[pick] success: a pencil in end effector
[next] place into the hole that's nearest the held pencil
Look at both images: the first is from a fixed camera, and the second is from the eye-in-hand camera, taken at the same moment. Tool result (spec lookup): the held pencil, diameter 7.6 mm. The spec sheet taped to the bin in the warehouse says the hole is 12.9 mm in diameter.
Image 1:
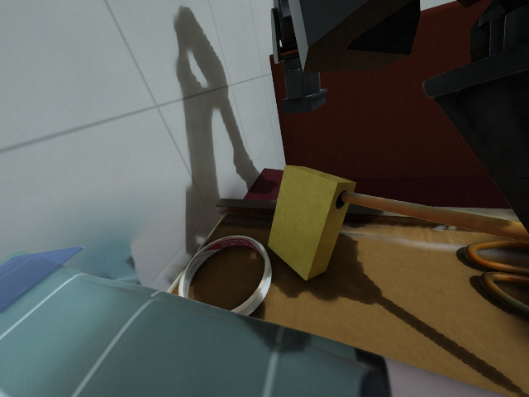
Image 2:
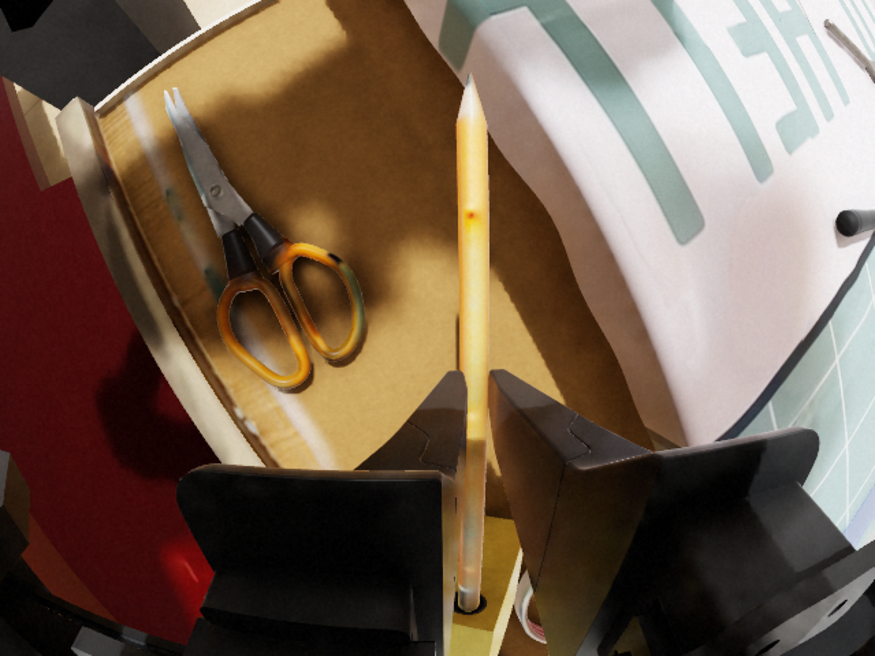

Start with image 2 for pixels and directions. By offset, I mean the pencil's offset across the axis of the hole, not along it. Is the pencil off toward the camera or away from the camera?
toward the camera
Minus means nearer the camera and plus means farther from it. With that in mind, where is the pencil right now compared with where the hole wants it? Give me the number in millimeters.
-3.4 mm
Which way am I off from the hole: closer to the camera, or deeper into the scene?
Closer to the camera.
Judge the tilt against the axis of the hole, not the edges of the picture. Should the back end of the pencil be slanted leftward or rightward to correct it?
It should be slanted rightward.
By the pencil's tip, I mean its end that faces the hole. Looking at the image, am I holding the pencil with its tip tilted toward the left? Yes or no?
No
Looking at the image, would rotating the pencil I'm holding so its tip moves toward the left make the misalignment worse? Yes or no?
No
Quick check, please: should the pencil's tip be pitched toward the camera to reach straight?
Yes
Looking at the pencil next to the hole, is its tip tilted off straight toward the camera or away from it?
Its tip is tilted off away from the camera.
